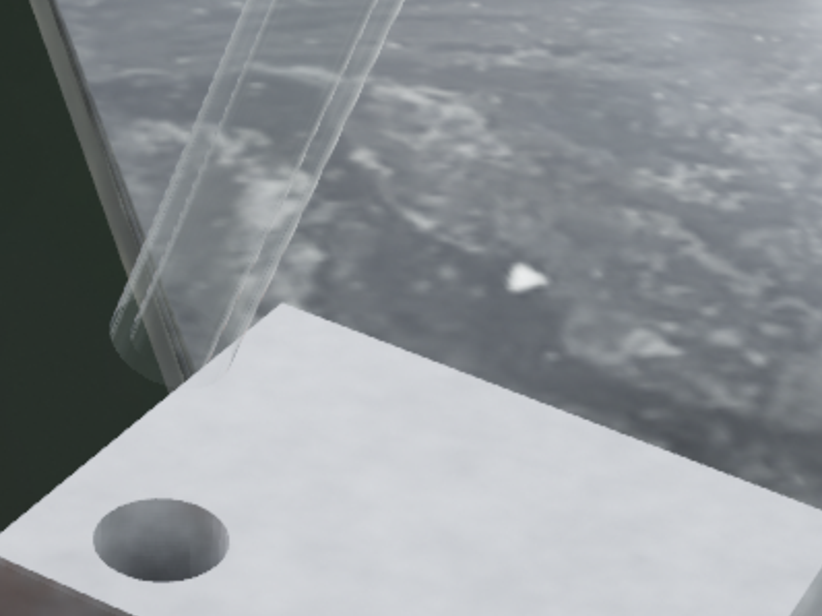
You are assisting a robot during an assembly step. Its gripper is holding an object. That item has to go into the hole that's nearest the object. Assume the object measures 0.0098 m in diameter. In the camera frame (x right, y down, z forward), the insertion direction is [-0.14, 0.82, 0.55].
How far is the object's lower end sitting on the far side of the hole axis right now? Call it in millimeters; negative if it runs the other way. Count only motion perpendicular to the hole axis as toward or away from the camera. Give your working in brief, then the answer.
Lower end at [171, 342], hole at [161, 539]
Gap along the axis ≈ 19.6 mm
Pushed straight in, it lands at [162, 537]
Its miss has a component of 1.7 px farther from the camera
Scale that way ≈ 7.47 px/mm
Offset = 1.7 / 7.47 = 0.2 mm
=> 0.2

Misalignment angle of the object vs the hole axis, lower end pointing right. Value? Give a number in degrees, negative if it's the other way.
-16

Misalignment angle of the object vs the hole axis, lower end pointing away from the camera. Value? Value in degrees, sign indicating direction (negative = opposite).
10

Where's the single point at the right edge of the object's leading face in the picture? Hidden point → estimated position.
[231, 357]

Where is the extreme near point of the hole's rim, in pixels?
[159, 582]

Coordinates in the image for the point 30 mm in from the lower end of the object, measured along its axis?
[300, 55]

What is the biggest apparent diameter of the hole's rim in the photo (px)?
136 px

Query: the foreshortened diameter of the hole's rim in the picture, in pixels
84 px

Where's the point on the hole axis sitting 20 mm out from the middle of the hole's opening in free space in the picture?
[170, 339]

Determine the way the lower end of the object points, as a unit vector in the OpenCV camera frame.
[-0.42, 0.67, 0.61]
